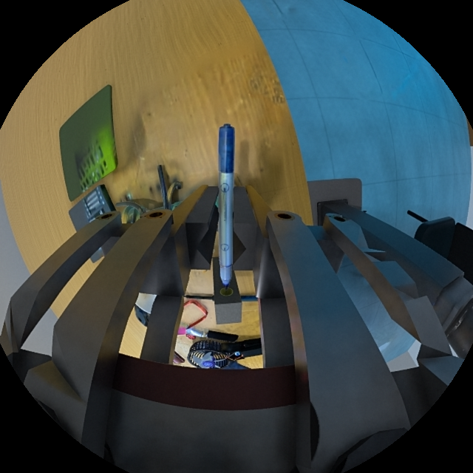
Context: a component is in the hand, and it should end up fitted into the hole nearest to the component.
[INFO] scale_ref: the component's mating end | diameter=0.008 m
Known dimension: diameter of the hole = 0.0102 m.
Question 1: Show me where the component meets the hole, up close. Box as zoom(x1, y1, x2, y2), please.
zoom(180, 230, 280, 330)
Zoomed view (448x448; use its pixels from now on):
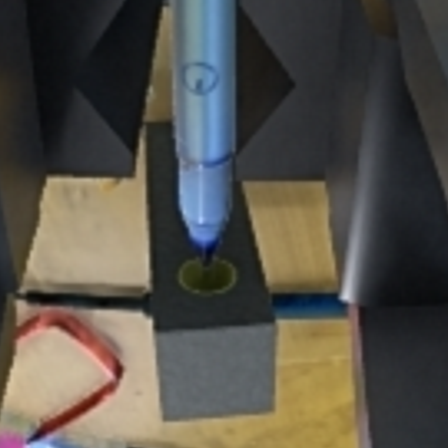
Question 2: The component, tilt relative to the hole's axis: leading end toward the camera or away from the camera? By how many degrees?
5.1 degrees away
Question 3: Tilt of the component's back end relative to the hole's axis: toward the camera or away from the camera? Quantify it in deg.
5.1 degrees toward
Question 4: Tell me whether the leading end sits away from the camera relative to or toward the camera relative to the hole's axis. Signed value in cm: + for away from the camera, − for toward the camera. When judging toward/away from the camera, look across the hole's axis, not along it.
0.00
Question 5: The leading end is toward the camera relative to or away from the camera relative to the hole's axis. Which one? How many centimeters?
0.00 cm
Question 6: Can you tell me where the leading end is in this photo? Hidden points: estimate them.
(207, 269)
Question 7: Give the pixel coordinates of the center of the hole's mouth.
(207, 275)
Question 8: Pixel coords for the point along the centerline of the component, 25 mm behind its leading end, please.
(205, 165)
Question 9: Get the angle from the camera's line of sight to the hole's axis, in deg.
50.5
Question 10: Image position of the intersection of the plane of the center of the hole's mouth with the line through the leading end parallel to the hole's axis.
(207, 275)
